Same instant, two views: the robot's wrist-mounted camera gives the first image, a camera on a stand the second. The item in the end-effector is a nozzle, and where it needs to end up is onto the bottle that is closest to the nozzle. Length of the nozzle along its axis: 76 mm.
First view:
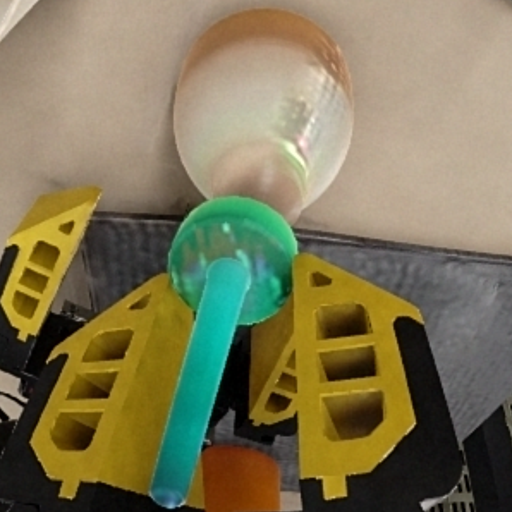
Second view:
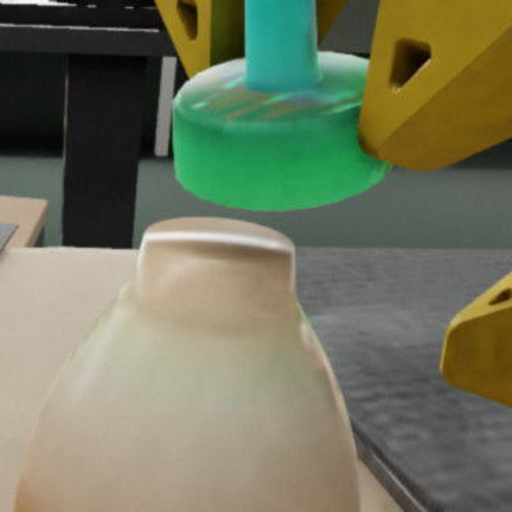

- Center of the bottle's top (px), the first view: (258, 203)
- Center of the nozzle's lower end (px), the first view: (237, 251)
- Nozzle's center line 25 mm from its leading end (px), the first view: (219, 306)
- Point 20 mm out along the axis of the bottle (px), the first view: (255, 252)
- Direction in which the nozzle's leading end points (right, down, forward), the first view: [0.11, -0.50, 0.86]
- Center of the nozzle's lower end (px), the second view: (280, 165)
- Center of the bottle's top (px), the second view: (218, 239)
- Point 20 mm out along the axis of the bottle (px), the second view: (234, 111)
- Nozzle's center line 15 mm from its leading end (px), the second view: (282, 65)
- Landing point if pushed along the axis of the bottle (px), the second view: (268, 247)
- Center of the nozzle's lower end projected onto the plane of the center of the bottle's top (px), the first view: (240, 221)
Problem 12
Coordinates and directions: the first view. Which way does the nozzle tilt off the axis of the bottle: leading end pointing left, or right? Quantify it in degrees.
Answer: 6° right
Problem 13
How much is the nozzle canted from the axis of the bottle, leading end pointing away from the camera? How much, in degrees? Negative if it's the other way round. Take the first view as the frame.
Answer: 12
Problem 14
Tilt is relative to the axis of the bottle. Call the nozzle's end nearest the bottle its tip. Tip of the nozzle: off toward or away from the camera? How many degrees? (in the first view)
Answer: Away, 12°
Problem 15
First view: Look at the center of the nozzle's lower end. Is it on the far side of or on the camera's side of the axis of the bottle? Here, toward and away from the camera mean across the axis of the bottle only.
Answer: Far side
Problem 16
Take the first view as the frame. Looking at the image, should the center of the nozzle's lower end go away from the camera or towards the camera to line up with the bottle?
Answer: Towards
